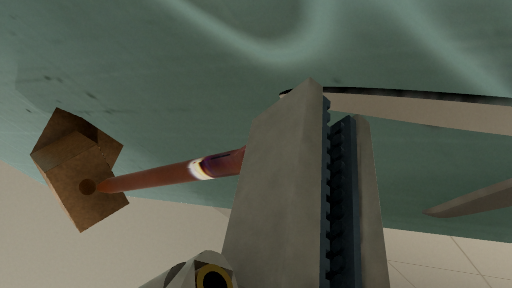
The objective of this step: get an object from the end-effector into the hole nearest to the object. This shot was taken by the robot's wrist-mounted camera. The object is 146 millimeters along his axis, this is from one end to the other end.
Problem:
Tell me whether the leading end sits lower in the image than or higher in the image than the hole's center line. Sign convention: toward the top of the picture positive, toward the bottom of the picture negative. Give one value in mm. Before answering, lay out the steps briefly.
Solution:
Leading end at [100, 187], hole at [87, 187]
Gap along the axis ≈ 8.1 mm
Pushed straight in, it lands at [96, 183]
Its miss has a component of 2.2 px toward the top of the picture
Scale that way ≈ 2.15 px/mm
Offset = 2.2 / 2.15 = 1.0 mm
=> 1.0
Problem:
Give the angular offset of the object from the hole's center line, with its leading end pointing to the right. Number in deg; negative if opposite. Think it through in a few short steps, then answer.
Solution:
Leading end at [100, 187]
50 mm back along its center line: [145, 178]
If it were straight, that would be at [133, 216]
The difference has a component of 14.9 px to the right
At about 2.67 px/mm, that's 14.9 / 2.67 = 5.6 mm
Its tail end leans asin(5.6 / 50) = 6° that way, so its leading end points to the left
=> -6
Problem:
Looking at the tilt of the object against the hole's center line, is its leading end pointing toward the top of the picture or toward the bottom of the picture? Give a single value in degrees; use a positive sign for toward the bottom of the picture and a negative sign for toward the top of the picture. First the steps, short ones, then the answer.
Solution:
Leading end at [100, 187]
50 mm back along its center line: [145, 178]
If it were straight, that would be at [133, 216]
The difference has a component of 34.9 px toward the top of the picture
At about 2.64 px/mm, that's 34.9 / 2.64 = 13.2 mm
Its tail end leans asin(13.2 / 50) = 15° that way, so its leading end points toward the bottom of the picture
=> 15
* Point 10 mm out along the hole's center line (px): [92, 191]
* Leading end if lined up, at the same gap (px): [91, 190]
